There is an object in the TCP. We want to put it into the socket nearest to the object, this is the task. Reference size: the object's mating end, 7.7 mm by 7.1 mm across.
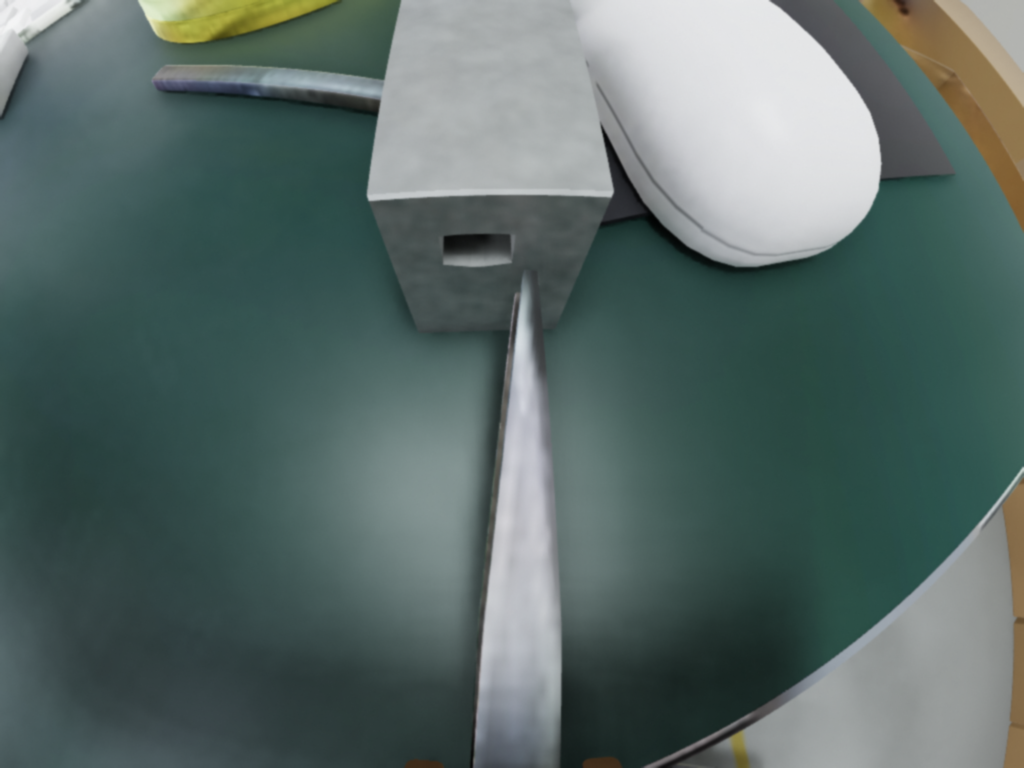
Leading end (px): x=525, y=283
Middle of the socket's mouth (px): x=477, y=251
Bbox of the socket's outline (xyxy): [438, 233, 515, 266]
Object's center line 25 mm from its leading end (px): x=521, y=488
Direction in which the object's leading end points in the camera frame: [0.03, -0.96, 0.28]
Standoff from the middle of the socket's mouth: 0.24 cm
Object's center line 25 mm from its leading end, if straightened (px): x=537, y=488
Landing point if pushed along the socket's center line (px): x=524, y=267
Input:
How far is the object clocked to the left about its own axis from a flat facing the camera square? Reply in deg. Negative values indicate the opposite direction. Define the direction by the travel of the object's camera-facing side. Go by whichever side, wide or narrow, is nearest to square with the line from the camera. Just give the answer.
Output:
-10.5
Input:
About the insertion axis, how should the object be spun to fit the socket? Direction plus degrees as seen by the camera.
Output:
CCW 6.1°
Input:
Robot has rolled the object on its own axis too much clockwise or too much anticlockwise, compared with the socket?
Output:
clockwise
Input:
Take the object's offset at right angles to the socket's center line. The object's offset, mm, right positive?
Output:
5.7 mm
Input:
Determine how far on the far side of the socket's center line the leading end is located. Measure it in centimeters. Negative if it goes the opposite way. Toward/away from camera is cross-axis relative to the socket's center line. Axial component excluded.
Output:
0.47
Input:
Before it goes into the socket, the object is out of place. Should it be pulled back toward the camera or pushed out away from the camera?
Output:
Pulled back
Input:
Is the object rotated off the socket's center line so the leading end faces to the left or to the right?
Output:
Right
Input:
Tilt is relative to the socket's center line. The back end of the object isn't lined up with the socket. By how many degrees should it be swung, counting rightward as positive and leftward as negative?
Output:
+4.1°
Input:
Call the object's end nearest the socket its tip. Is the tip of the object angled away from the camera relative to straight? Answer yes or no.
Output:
yes
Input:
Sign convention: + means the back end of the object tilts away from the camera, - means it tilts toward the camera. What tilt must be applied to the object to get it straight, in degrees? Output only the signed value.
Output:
+3.3
